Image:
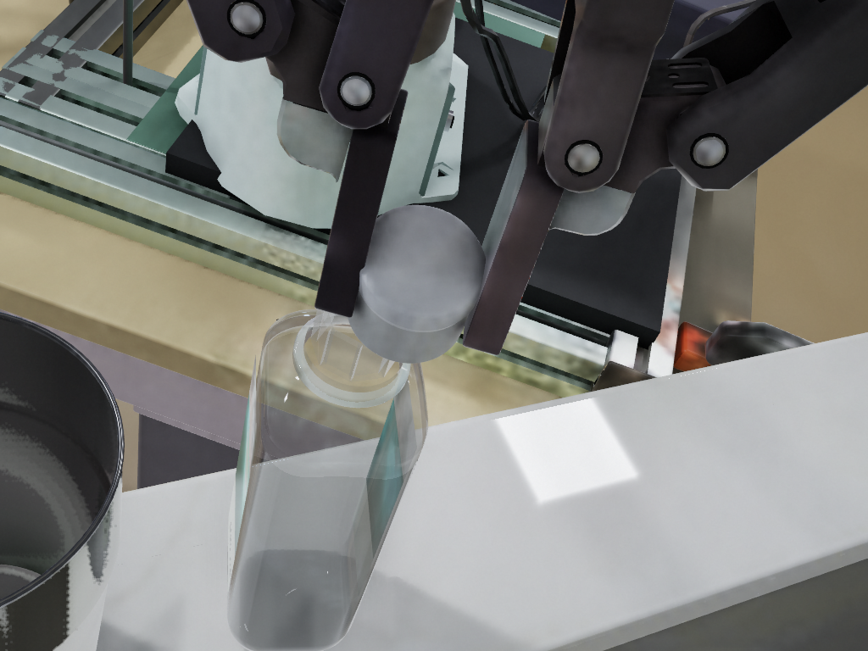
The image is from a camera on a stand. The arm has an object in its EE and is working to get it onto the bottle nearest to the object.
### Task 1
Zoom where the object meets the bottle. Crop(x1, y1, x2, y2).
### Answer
crop(250, 140, 550, 440)
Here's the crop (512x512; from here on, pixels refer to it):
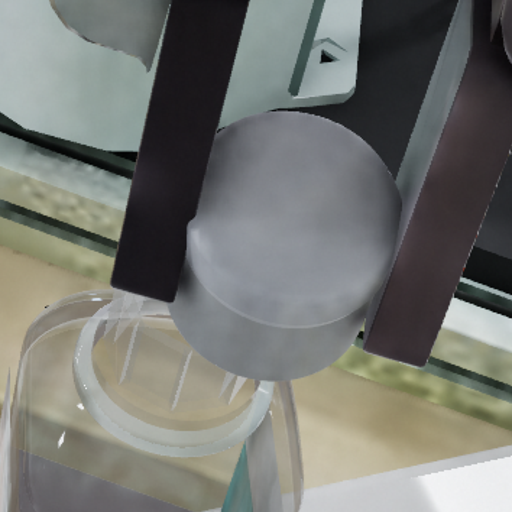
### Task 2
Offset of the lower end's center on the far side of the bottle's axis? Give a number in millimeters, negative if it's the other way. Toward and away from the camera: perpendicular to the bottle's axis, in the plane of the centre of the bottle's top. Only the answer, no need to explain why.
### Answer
-0.5
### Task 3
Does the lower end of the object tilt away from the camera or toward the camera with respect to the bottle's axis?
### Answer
away
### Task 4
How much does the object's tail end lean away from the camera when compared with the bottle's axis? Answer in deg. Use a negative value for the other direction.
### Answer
-14.6
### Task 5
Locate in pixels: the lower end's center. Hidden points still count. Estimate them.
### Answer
[265, 289]
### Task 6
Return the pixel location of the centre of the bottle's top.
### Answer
[195, 295]
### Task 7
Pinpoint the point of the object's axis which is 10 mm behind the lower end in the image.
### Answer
[281, 246]
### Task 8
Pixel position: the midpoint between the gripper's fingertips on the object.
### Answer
[271, 276]
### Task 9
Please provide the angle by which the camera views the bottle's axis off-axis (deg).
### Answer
43.2
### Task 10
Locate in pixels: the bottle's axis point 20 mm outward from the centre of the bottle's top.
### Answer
[230, 171]
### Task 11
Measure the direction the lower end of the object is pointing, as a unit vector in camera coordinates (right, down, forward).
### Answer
[-0.19, 0.45, 0.87]
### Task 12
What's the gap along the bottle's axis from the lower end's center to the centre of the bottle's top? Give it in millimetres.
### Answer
4.9 mm
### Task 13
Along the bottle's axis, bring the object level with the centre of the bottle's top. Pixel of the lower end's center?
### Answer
[256, 317]
